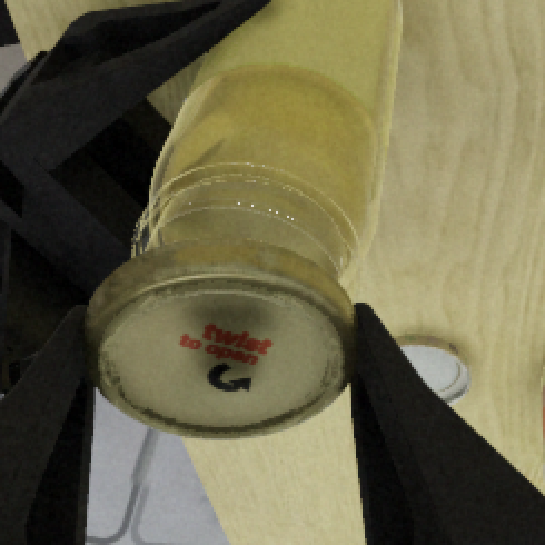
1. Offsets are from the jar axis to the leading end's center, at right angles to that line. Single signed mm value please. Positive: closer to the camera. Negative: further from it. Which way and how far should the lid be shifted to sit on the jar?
-2.3
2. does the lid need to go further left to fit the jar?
no
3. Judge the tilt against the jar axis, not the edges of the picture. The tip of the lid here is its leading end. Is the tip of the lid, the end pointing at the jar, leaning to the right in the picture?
No
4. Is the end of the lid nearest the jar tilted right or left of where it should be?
left
